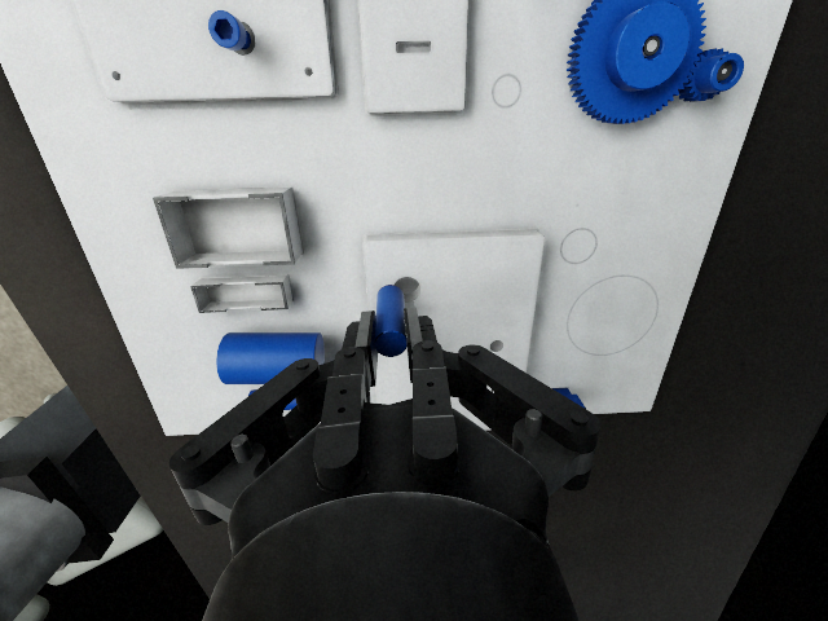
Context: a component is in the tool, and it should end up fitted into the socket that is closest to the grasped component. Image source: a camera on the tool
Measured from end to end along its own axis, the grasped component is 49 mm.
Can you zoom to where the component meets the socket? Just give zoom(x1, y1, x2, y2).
zoom(310, 240, 440, 370)
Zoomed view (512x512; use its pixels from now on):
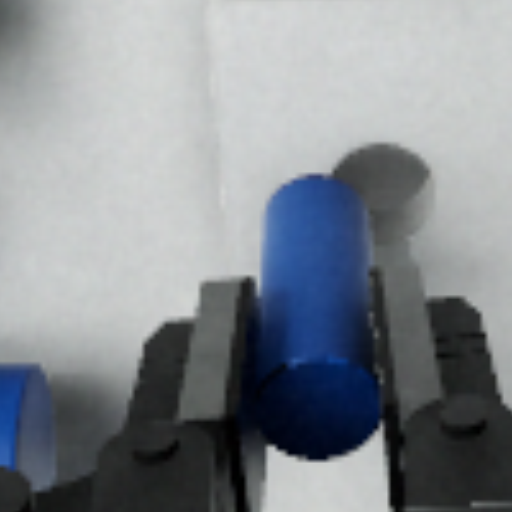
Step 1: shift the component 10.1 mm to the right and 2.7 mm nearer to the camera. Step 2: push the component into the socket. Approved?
No. Tilt the component's tail end 4° nearer to the camera, pivoting on its leading end. Then make that move, and slide it straight in.
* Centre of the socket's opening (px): (381, 195)
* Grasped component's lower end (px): (316, 220)
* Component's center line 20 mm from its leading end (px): (317, 289)
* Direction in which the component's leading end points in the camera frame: [-0.06, -0.52, 0.85]
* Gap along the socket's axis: 2.9 mm
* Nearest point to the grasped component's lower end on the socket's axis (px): (382, 202)
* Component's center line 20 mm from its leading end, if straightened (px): (314, 279)
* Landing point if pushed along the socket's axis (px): (316, 212)
